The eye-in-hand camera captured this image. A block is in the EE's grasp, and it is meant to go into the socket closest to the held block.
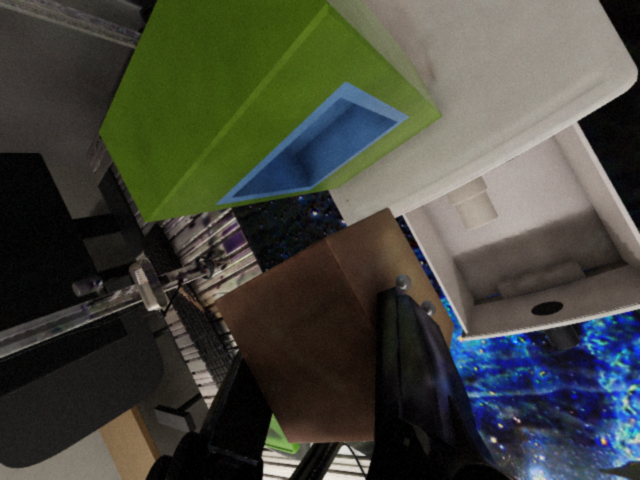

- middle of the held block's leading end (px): (308, 249)
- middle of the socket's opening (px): (320, 157)
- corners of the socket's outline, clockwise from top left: (230, 197), (340, 97), (398, 122), (311, 186)
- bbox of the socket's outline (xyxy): [230, 97, 398, 197]
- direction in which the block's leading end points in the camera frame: [-0.48, -0.88, 0.03]
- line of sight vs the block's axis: 89°
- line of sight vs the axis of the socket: 73°
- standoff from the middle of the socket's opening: 33.4 mm
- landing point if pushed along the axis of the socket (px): (269, 178)

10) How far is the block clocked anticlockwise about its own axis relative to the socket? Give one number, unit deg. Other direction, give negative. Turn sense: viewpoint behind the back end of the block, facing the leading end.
-1

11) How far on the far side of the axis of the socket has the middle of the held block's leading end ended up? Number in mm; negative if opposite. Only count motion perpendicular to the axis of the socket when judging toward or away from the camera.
-9.2

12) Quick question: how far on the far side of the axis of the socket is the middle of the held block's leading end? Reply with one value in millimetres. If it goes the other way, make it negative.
-9.2

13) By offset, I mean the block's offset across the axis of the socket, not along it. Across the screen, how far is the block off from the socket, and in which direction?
23.3 mm to the left

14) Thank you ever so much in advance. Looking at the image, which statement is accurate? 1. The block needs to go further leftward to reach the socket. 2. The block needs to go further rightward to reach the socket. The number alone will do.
2
